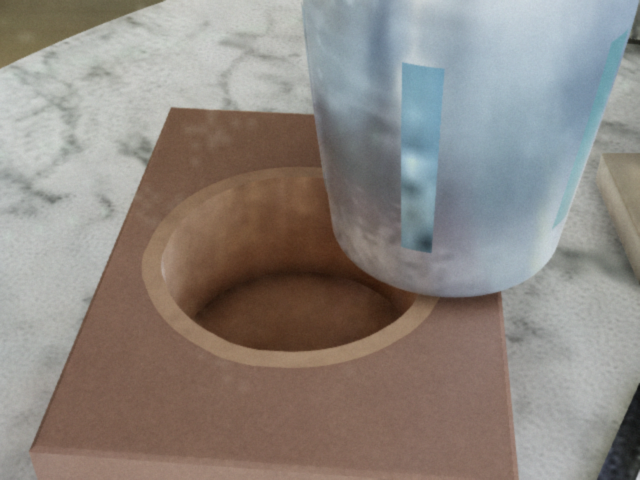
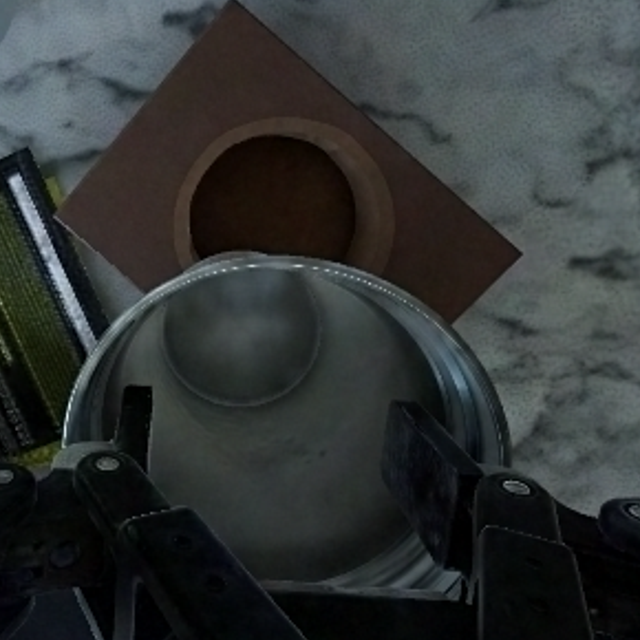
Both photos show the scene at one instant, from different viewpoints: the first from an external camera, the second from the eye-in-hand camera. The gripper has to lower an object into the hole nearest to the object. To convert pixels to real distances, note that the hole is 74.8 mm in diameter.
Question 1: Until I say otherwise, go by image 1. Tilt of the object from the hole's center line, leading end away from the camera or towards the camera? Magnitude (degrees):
0.8° towards

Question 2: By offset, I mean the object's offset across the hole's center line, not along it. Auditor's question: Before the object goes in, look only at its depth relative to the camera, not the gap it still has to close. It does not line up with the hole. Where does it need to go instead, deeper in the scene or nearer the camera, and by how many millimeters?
Nearer the camera, 14.3 mm

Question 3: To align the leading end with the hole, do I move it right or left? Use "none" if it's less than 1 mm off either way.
left

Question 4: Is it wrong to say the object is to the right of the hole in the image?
No
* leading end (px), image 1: [441, 227]
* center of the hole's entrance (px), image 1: [295, 254]
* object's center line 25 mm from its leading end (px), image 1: [448, 155]
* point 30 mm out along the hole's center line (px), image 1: [293, 166]
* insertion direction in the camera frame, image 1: [0.00, 0.77, 0.64]
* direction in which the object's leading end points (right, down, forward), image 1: [0.00, 0.78, 0.63]
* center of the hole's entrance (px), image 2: [282, 227]
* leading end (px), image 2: [241, 328]
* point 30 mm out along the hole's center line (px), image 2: [292, 236]
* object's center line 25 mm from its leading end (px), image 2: [245, 346]
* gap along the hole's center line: 0.6 mm
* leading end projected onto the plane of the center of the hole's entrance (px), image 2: [240, 327]
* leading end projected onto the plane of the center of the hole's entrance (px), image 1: [440, 229]

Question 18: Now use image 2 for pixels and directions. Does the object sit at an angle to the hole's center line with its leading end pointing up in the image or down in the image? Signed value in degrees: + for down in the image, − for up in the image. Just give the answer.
-0.4
